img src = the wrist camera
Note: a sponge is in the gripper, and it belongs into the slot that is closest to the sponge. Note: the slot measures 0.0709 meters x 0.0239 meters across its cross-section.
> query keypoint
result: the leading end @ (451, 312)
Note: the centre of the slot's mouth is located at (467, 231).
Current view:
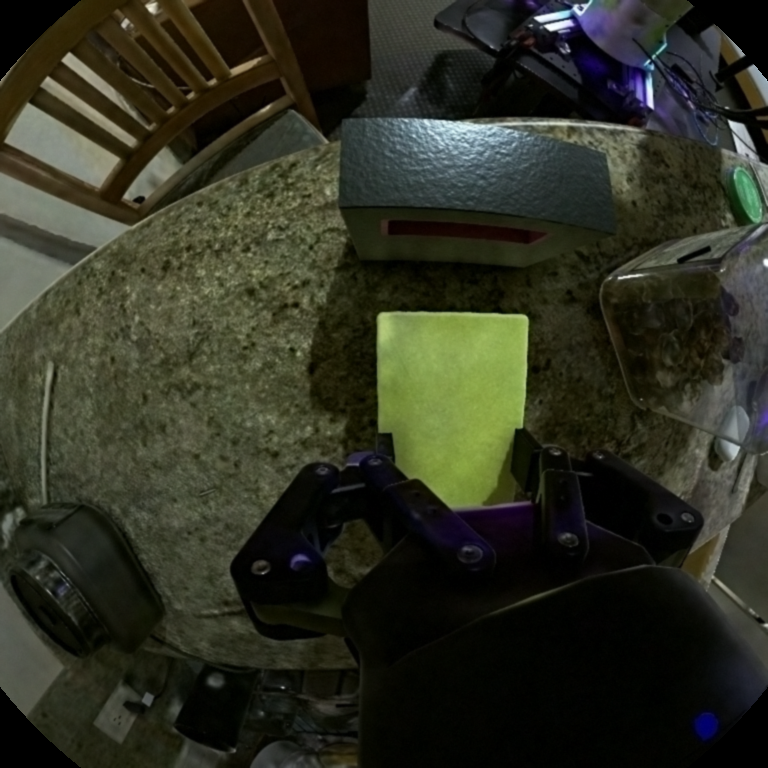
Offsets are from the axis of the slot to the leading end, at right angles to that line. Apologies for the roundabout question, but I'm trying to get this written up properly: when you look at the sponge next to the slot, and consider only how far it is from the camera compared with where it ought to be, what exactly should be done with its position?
Move it closer to the camera

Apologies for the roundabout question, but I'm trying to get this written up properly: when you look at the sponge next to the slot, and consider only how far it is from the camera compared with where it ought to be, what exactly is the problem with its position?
It's too far from the camera

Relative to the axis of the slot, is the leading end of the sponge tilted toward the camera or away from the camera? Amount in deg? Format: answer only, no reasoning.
0 degrees

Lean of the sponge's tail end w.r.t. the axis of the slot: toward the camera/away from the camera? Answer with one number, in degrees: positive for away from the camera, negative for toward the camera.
0

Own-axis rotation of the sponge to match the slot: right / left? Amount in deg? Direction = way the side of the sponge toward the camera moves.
0 degrees

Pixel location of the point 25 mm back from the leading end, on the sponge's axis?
(451, 366)

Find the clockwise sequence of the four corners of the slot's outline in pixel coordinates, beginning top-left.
(388, 220), (549, 233), (528, 244), (387, 234)

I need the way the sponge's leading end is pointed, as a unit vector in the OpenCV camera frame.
[-0.01, -0.98, -0.18]

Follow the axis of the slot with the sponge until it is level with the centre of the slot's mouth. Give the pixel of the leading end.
(451, 233)
